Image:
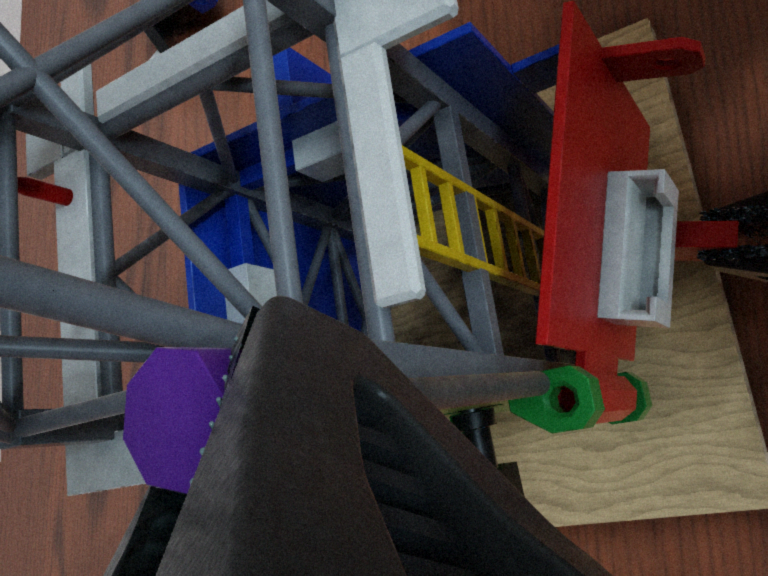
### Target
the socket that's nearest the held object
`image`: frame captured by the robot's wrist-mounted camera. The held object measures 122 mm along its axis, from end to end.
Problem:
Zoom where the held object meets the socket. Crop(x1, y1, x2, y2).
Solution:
crop(480, 320, 590, 430)
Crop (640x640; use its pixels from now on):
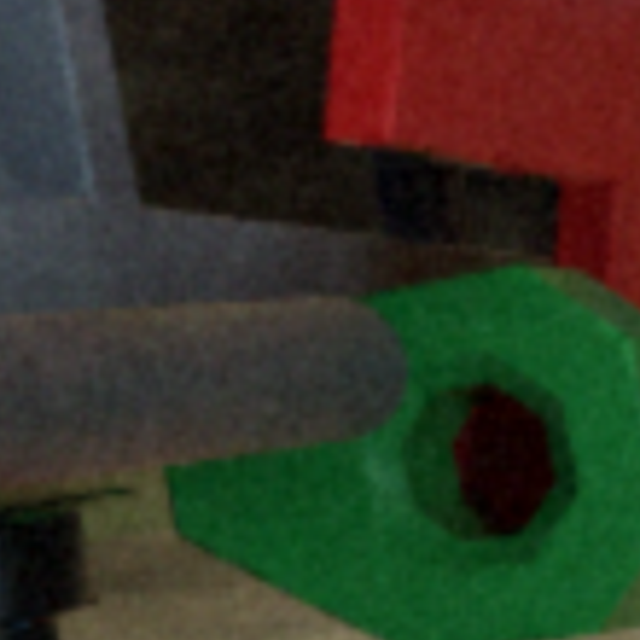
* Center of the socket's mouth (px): (467, 462)
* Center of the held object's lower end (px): (384, 364)
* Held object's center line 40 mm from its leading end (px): (10, 400)
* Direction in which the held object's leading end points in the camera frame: [0.52, 0.08, 0.85]
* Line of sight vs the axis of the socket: 17°
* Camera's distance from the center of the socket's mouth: 18.7 cm
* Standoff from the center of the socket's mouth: 3.0 mm
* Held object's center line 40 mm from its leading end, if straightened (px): (19, 348)
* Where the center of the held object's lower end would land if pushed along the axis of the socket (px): (406, 365)
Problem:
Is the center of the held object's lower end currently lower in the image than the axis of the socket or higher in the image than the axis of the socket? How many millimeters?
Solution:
Higher, 4.2 mm
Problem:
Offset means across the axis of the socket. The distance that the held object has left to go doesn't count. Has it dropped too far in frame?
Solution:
No
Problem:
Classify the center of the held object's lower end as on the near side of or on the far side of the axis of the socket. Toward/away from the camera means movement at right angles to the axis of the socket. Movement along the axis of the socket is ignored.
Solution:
Far side
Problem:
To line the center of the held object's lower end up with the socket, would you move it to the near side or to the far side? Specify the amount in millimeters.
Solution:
Near side, 2.6 mm
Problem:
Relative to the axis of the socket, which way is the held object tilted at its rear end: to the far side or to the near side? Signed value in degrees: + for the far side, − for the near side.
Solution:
0
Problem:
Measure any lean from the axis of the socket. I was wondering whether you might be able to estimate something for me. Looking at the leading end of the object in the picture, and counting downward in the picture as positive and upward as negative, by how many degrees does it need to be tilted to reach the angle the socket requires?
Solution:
+3°
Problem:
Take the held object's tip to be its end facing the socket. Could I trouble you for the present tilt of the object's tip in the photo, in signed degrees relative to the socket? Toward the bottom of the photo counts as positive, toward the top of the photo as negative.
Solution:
-3°
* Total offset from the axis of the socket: 4.9 mm
